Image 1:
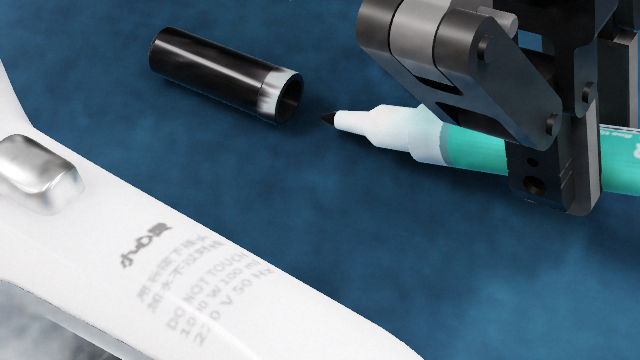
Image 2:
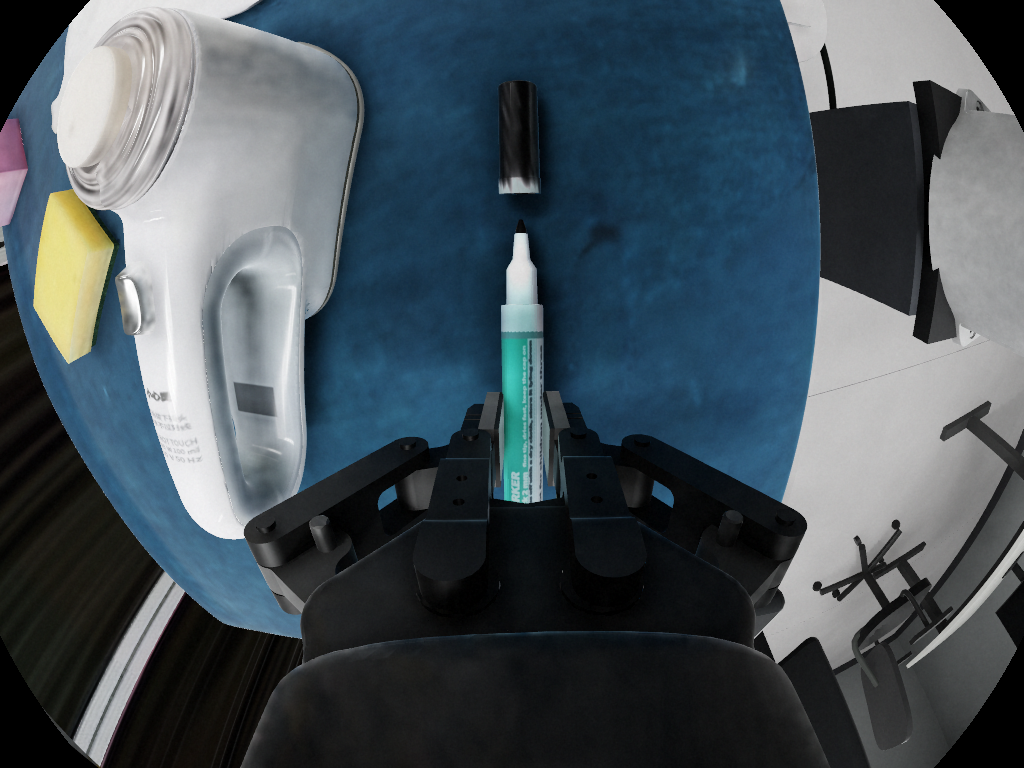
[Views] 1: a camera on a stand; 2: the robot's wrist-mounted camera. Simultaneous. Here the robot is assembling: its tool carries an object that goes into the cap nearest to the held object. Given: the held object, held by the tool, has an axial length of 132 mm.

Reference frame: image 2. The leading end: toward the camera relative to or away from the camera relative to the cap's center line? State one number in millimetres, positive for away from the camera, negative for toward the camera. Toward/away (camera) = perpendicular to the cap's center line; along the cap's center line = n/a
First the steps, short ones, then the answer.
Image 2: leading end at [520, 219], cap at [519, 193]
Image 1: leading end at [322, 117], cap at [289, 99]
Let g be the gap along the axis, d the offset away from image 2's camera, and s the offset to the right in image 2
s ≈ 0.2 mm
In image 2 it looks 10.5 mm out along the axis: 1.0 g + 0.02 d = 10.5
In image 1 it looks 1.2 mm across the axis (down is positive): 0.61 d - 0.79 s = 1.2
Solving: g = 10.5 mm, d = 2.2 mm
Final answer: 2.2
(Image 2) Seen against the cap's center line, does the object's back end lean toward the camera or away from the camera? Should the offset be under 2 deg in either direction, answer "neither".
toward
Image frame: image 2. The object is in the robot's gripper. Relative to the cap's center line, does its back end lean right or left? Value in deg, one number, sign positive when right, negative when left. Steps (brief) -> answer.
Leading end at [520, 219]
50 mm back along its center line: [522, 346]
If it were straight, that would be at [522, 338]
The difference has a component of 0.4 px left
At about 2.46 px/mm, that's 0.4 / 2.46 = 0.2 mm
Its back end leans asin(0.2 / 50) = 0° that way
Final answer: 0
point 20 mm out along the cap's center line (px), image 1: [351, 124]
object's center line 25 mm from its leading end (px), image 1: [395, 127]
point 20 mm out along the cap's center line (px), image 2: [520, 244]
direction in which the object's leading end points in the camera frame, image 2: [-0.01, -0.99, -0.15]
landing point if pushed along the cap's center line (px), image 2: [520, 193]
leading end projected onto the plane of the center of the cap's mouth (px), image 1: [290, 104]
